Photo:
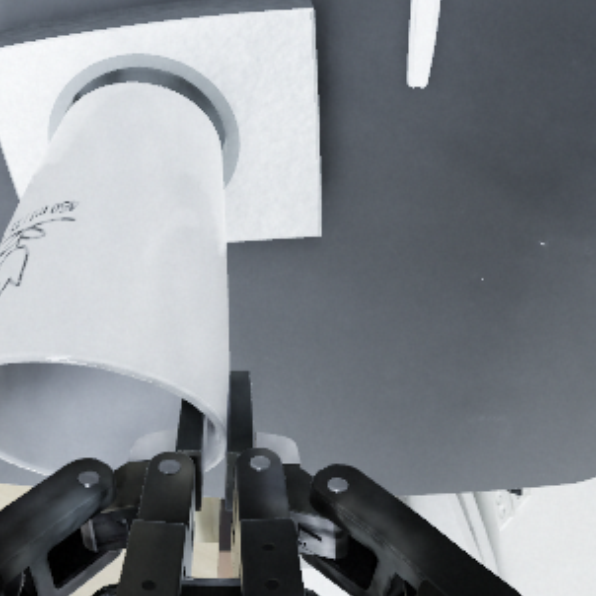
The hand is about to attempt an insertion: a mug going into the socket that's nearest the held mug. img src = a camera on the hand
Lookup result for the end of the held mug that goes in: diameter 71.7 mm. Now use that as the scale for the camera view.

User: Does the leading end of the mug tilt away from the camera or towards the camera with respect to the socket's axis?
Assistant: towards

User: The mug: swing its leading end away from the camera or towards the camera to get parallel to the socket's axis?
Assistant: away

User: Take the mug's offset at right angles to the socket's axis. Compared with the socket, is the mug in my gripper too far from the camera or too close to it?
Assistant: It's too close to the camera.

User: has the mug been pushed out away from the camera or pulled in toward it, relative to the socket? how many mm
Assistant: pulled in toward the camera, 4 mm
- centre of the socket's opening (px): (142, 144)
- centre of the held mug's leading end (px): (139, 150)
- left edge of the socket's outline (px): (61, 123)
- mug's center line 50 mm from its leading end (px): (120, 237)
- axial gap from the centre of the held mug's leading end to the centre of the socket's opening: 12 mm
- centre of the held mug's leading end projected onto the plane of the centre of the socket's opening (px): (142, 136)
